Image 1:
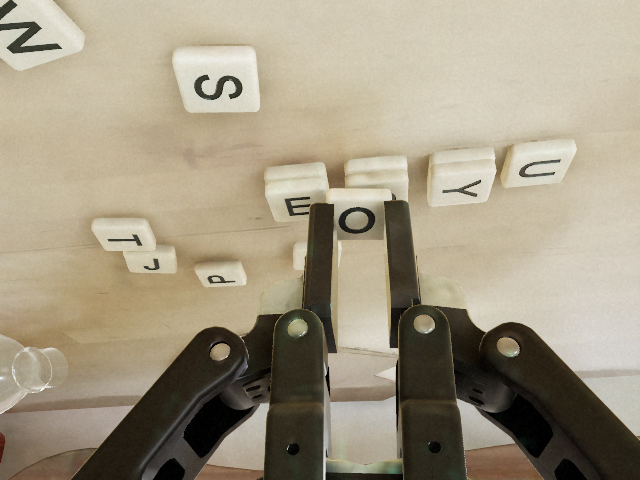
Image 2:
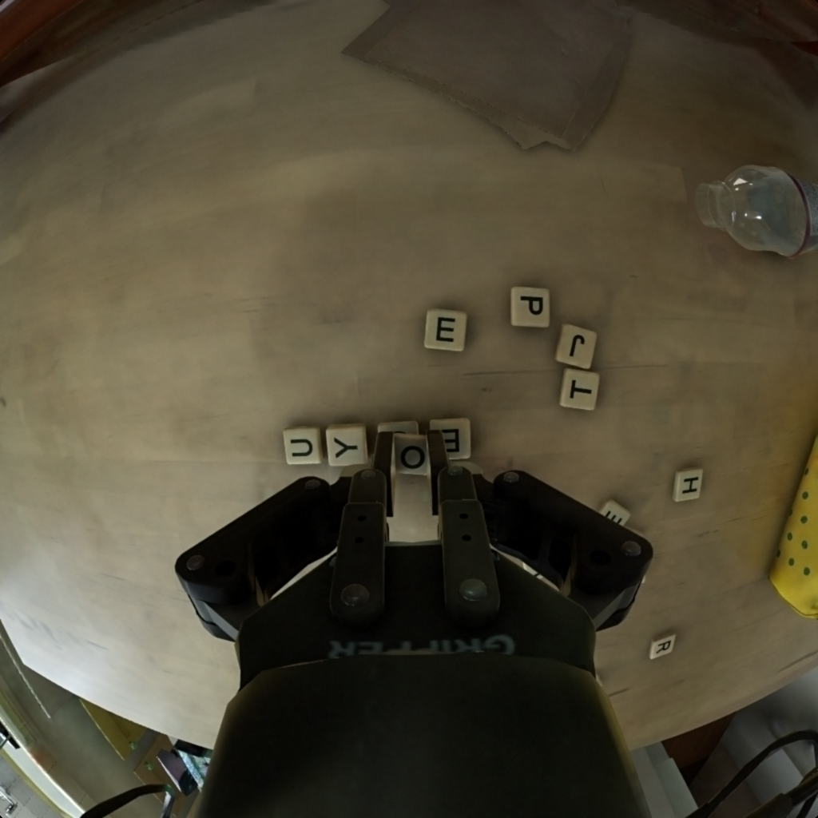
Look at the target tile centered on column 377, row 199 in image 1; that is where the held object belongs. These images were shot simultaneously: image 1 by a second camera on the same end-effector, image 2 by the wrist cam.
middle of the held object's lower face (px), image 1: (356, 210)
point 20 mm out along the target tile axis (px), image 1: (383, 257)
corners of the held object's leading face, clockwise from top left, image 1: (326, 187), (391, 188), (384, 231), (324, 230)
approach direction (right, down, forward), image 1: [-0.04, -0.89, 0.45]
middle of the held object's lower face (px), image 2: (412, 452)
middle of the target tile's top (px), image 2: (398, 443)
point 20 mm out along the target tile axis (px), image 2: (394, 453)
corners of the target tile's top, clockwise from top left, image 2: (376, 424), (417, 422), (419, 461), (380, 463)
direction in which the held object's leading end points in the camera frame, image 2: [0.03, -0.37, 0.93]
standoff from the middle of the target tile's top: 5.2 mm
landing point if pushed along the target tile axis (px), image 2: (412, 449)
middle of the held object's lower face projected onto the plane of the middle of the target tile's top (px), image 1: (355, 195)
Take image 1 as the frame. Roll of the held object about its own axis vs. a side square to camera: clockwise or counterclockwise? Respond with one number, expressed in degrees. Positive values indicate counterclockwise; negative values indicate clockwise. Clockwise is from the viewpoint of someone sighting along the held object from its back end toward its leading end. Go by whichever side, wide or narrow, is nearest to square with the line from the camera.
-7
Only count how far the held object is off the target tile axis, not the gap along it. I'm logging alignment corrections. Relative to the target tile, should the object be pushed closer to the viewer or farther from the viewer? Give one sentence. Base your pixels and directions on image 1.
It should be pushed farther from the viewer.
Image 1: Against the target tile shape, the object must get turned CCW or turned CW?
CCW
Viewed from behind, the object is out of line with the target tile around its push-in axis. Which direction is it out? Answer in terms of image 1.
Clockwise
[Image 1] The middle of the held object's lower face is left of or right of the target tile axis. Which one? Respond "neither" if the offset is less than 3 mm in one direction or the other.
left
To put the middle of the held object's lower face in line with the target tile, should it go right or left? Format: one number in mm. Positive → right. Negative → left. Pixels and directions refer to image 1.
6.7
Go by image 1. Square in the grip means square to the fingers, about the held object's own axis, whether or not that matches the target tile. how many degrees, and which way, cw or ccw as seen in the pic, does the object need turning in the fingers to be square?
6° ccw
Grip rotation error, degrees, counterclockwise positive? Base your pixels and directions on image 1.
-6°
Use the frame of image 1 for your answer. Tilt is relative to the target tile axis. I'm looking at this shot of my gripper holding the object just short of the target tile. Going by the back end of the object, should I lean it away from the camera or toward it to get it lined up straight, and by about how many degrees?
Away from the camera, 14°
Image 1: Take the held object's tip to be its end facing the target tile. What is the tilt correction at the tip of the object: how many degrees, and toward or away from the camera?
14° toward the camera
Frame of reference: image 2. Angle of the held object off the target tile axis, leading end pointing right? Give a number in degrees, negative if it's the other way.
-1
